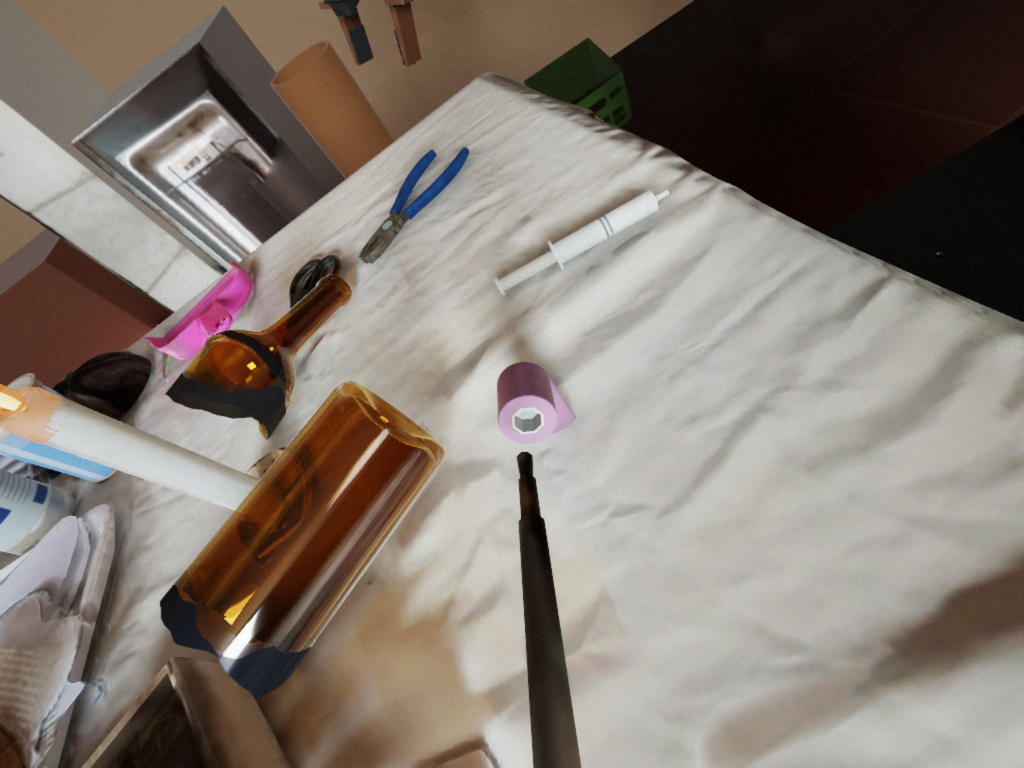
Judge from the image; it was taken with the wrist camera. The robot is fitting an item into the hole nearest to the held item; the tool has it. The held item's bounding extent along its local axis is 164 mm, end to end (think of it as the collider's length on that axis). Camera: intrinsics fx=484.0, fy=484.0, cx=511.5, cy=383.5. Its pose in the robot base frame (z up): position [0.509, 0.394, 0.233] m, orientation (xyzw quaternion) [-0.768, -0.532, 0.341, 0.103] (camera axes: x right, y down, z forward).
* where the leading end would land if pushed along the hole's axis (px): (520, 421)
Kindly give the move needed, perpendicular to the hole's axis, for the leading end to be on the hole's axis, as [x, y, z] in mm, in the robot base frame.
[0.4, 3.0, -1.0]
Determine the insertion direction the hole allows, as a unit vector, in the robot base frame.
[-0.94, 0.00, -0.35]
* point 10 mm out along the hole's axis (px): (529, 434)
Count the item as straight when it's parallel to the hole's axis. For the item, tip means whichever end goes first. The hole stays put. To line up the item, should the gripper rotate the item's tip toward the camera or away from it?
Rotate the tip 13.3° toward the camera.
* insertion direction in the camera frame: [-0.04, -0.52, 0.85]
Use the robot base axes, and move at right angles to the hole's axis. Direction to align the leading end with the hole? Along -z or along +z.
-z
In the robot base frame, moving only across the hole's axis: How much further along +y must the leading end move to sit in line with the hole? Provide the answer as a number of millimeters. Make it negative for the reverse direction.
3.0
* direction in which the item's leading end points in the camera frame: [-0.02, -0.31, 0.95]
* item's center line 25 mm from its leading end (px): (527, 489)
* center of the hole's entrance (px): (527, 420)
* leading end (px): (524, 457)
